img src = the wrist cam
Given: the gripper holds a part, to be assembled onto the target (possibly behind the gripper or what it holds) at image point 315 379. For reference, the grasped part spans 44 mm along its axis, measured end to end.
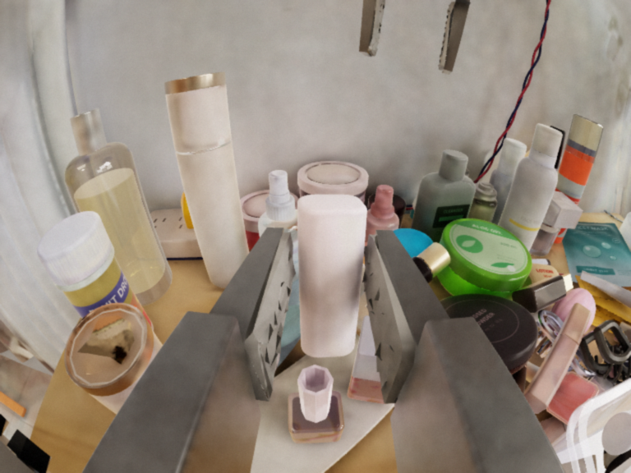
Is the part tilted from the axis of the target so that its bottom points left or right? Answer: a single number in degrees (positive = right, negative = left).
-0.1
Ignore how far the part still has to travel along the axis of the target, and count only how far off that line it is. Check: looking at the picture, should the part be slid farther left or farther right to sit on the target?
Farther left
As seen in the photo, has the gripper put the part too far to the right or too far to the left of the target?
It has put it too far to the right.
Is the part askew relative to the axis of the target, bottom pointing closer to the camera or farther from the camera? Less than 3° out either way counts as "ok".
closer
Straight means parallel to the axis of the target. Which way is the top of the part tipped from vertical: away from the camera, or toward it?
away
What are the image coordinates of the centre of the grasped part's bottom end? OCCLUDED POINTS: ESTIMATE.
(326, 339)
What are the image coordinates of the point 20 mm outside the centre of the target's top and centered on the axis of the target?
(315, 355)
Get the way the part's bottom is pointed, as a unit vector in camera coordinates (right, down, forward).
[0.00, 0.93, 0.37]
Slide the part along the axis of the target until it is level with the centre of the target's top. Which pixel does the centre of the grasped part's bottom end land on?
(324, 380)
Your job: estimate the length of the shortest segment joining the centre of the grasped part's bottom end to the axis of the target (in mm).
3.7 mm
